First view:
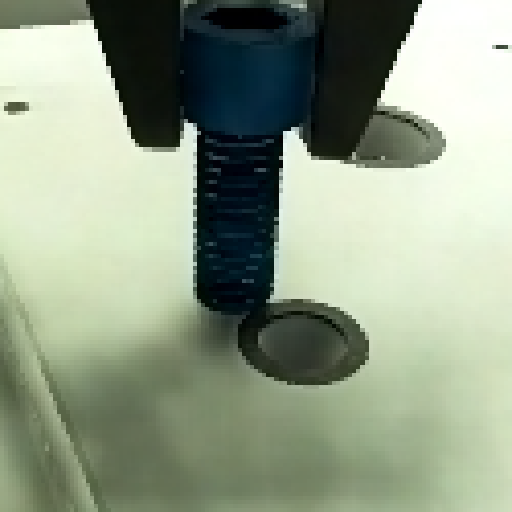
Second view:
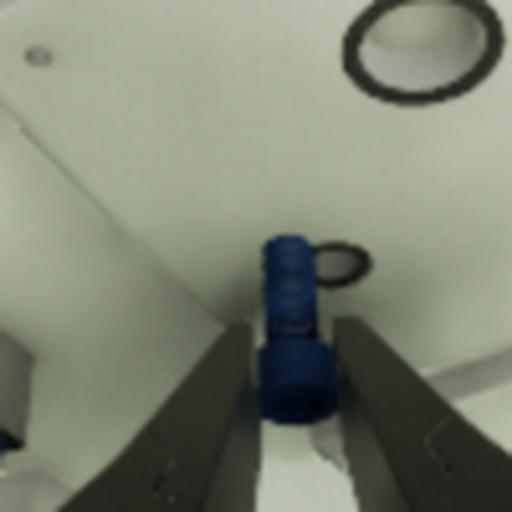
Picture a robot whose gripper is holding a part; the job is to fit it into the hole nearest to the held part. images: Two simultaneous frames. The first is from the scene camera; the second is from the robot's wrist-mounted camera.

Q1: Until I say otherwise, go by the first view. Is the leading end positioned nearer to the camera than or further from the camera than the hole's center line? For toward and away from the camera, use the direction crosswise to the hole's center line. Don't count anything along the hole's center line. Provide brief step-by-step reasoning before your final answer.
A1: The first view: leading end at (233, 293), hole at (303, 339)
The second view: leading end at (288, 249), hole at (332, 266)
Let g be the gap along the axis, d the offset away from the first view's camera, and s the offset to the right in the first view
s ≈ -7.4 mm
In the first view it looks 3.8 mm out along the axis: 0.77 g + 0.64 d + 0.04 s = 3.8
In the second view it looks -3.2 mm out along the axis: 0.81 g - 0.58 d + 0.07 s = -3.2
Solving: g = 0.7 mm, d = 5.6 mm
Answer: Further
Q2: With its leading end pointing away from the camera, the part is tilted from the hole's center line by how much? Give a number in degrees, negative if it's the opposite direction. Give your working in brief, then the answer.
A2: If it were straight, the part would be seen about 53° from end-on
It's seen about 54° from end-on
Its back end leans 54 - 53 = 1° further from the camera, so its leading end points nearer to the camera
Answer: -1
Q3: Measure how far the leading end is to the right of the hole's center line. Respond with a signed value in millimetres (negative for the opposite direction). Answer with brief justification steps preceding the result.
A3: Leading end at (233, 293), hole at (303, 339)
Gap along the axis ≈ 0.7 mm
Pushed straight in, it lands at (233, 298)
Its miss has a component of 73.0 px to the left
Scale that way ≈ 9.91 px/mm
Offset = 73.0 / 9.91 = 7.4 mm
Answer: -7.4
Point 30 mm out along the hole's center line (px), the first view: (338, 45)
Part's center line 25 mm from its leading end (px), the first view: (247, 61)
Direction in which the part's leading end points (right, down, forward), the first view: [-0.08, 0.85, 0.53]
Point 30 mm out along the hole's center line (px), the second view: (347, 427)
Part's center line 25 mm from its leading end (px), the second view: (297, 384)
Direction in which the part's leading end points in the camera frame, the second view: [-0.08, -0.61, 0.79]
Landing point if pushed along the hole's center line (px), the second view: (288, 246)
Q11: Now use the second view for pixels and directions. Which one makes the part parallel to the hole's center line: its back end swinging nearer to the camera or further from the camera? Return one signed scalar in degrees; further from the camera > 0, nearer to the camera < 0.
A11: 1
